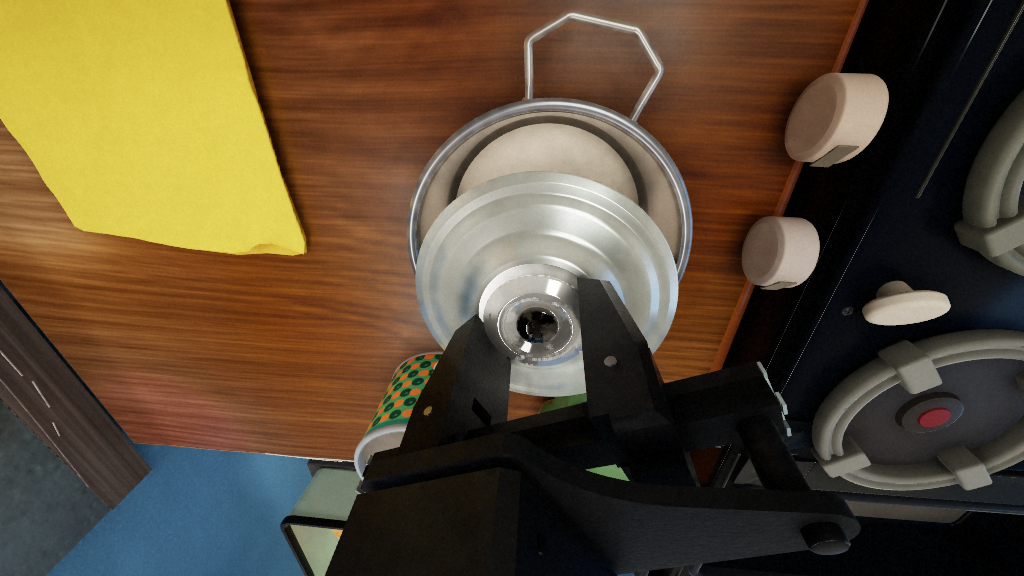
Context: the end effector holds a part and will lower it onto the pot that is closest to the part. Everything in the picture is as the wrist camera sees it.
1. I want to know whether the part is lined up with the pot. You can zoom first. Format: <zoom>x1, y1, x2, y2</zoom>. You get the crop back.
<zoom>250, 0, 760, 510</zoom>
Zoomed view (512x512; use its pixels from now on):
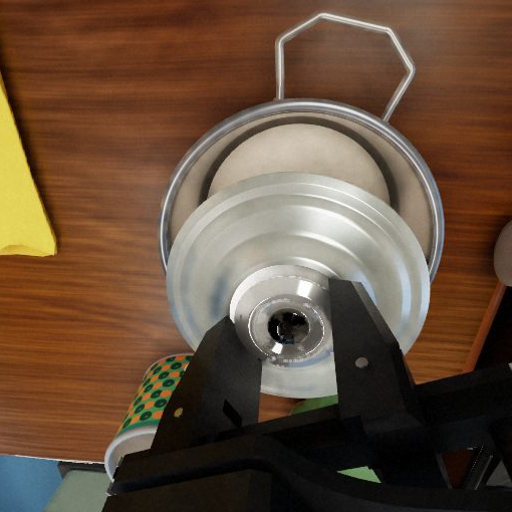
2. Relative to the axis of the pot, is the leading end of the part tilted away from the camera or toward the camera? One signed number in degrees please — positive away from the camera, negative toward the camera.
0
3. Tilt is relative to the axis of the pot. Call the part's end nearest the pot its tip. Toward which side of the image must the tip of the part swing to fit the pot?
Left
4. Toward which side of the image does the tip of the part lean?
Right
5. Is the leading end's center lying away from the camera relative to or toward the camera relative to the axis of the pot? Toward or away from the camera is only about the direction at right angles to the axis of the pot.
away
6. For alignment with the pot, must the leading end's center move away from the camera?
no
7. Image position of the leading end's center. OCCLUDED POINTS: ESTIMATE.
[291, 301]
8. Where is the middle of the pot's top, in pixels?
[296, 256]
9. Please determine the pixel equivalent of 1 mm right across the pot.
2.9
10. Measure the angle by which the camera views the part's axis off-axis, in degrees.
32°
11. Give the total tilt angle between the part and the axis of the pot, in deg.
4°
